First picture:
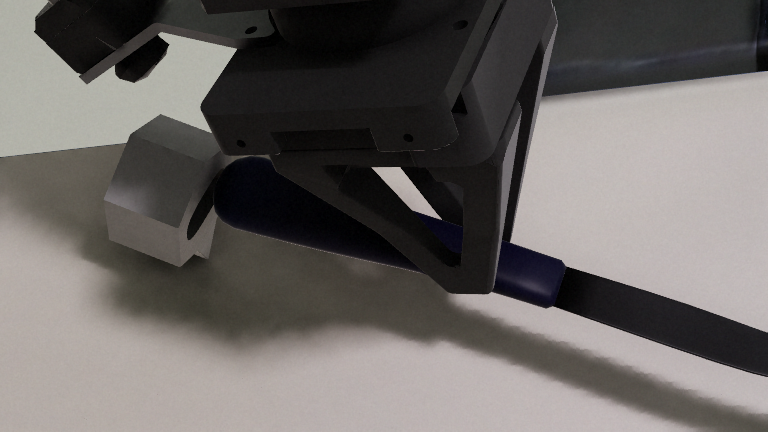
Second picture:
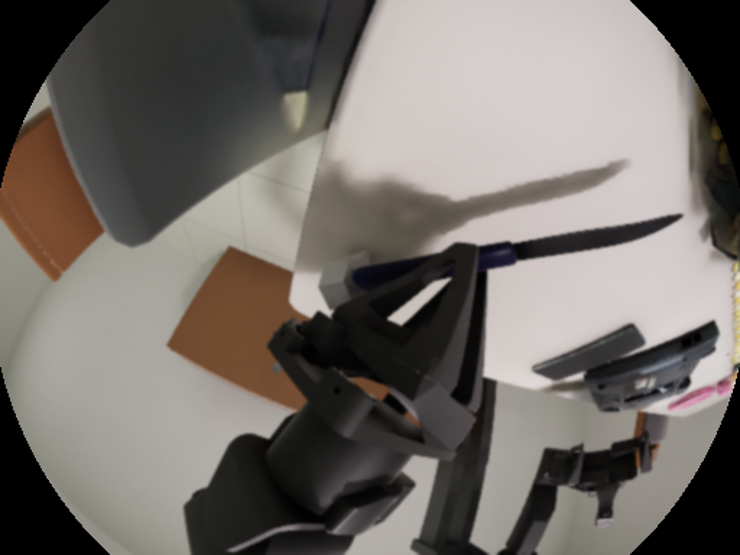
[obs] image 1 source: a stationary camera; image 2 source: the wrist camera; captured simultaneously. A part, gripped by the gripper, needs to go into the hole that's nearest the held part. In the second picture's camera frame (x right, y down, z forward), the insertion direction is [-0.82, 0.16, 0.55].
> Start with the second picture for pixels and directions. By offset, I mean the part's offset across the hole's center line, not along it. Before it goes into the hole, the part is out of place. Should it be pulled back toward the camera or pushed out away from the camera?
Pushed out

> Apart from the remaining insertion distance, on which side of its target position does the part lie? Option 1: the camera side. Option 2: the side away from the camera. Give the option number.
1

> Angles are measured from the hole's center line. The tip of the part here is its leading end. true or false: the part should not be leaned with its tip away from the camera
true

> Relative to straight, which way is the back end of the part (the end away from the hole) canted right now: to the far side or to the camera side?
Camera side
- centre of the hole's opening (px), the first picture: [206, 203]
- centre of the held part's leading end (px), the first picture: [218, 183]
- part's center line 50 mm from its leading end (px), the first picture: [368, 228]
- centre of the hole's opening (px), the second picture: [361, 282]
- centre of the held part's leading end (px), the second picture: [356, 282]
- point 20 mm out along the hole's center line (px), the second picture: [383, 278]
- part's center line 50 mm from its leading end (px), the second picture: [417, 270]
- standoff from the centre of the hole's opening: 1 mm
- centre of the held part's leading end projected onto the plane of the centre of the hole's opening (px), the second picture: [355, 282]
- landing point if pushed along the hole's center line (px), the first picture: [214, 182]
